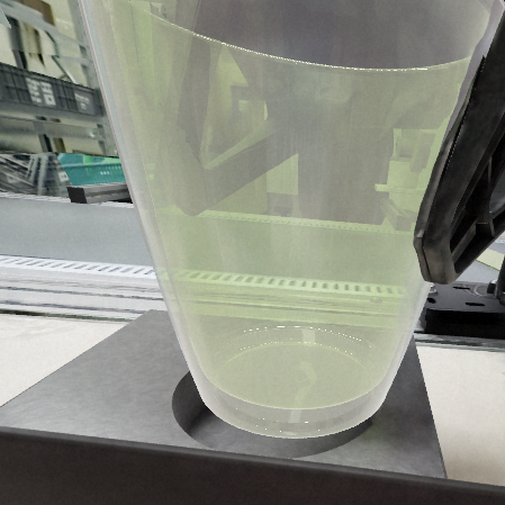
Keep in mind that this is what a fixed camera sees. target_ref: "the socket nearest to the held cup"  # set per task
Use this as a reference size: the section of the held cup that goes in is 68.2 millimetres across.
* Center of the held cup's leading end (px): (296, 380)
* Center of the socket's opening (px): (283, 386)
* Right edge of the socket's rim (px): (380, 385)
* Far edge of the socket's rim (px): (284, 342)
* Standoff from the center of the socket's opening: 4 mm
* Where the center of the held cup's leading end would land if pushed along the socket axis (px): (296, 389)
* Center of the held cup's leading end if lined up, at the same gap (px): (282, 377)
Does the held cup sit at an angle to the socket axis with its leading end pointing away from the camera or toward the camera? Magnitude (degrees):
0 degrees
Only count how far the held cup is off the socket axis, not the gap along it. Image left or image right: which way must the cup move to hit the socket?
Image left
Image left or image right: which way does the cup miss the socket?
Image right
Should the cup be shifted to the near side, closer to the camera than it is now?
No
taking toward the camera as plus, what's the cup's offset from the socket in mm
+2 mm
